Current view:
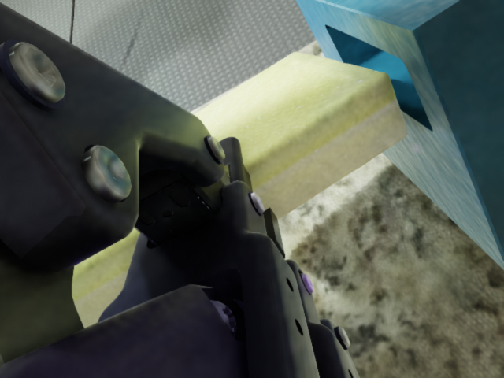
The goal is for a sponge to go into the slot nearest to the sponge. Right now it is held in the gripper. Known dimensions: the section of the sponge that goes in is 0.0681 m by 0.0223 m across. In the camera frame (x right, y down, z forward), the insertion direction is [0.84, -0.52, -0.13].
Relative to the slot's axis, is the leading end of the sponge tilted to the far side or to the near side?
Far side
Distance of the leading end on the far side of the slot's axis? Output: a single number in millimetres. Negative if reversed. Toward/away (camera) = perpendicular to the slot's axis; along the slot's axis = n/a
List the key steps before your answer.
Leading end at [346, 84], slot at [369, 68]
Gap along the axis ≈ 7.4 mm
Pushed straight in, it lands at [364, 73]
Its miss has a component of 6.7 px to the far side
Scale that way ≈ 0.65 px/mm
Offset = 6.7 / 0.65 = 10.3 mm
=> 10.3
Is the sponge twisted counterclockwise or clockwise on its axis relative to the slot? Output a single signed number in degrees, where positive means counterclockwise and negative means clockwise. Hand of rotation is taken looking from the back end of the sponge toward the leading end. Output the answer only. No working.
-1
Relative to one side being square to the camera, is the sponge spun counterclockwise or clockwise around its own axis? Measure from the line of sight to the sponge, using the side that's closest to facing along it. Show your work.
Across its leading end, its midline runs from [335, 57] to [356, 110]
Square to the camera, that would run from [330, 58] to [361, 110]
So it's rolled about 23° clockwise
=> Clockwise
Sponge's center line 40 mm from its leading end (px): [251, 143]
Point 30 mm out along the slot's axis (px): [292, 117]
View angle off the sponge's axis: 69°
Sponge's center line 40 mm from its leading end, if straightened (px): [251, 144]
